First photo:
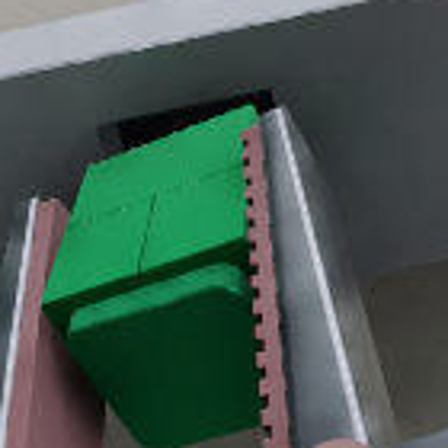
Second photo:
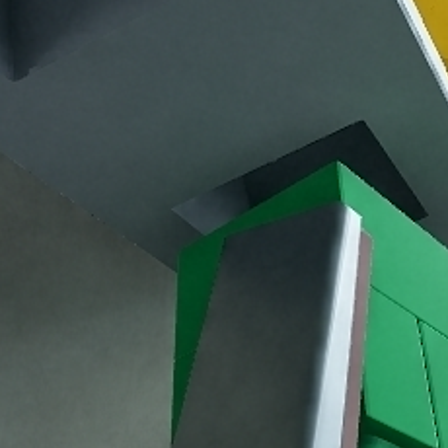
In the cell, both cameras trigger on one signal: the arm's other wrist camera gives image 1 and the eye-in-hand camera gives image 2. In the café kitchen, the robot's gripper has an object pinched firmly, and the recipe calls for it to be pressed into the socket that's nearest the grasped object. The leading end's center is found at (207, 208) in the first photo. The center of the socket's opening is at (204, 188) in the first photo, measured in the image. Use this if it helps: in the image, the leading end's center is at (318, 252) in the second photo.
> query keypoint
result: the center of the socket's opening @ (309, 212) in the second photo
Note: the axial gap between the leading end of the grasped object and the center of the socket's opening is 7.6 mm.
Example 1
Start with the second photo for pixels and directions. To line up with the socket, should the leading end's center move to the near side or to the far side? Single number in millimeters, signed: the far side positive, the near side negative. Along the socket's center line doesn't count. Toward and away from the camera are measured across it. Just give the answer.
-0.4

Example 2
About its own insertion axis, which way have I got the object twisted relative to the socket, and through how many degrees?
Counterclockwise, through 13 degrees.

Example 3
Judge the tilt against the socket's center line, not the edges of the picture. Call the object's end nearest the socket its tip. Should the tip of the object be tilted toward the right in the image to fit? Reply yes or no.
no

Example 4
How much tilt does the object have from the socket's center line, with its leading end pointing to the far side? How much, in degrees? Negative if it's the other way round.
5

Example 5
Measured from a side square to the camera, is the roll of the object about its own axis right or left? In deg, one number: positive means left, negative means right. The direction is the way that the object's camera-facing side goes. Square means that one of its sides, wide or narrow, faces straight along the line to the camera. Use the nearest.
35

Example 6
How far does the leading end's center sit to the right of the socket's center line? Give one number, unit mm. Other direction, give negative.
-0.2
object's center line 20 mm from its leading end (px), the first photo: (198, 276)
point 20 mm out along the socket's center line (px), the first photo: (208, 239)
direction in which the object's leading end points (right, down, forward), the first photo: [0.06, -0.39, 0.92]
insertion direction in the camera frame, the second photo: [-0.23, -0.81, 0.54]
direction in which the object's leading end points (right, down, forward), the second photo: [-0.09, -0.78, 0.62]
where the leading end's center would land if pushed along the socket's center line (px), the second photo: (308, 213)
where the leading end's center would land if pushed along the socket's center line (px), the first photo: (206, 189)
